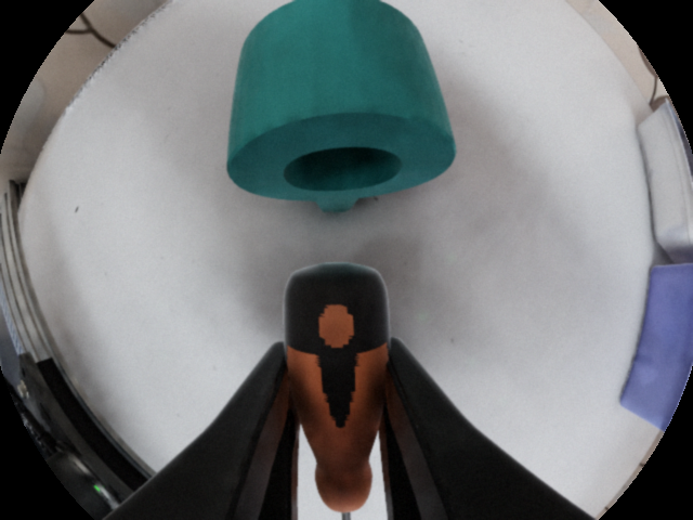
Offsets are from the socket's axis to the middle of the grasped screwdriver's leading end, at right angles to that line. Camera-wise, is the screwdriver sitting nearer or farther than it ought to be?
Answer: farther
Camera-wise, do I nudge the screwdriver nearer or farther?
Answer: nearer
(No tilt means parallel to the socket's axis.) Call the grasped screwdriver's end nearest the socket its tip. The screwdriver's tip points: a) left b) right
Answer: b
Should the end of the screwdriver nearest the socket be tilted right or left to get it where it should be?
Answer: left
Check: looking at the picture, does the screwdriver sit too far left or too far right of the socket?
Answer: Too far left
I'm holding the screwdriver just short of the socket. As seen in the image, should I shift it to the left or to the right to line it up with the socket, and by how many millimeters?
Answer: To the right, 3.2 mm
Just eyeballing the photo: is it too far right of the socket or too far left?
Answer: It's too far left.
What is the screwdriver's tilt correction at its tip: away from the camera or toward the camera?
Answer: The tip needs 4° away from the camera.
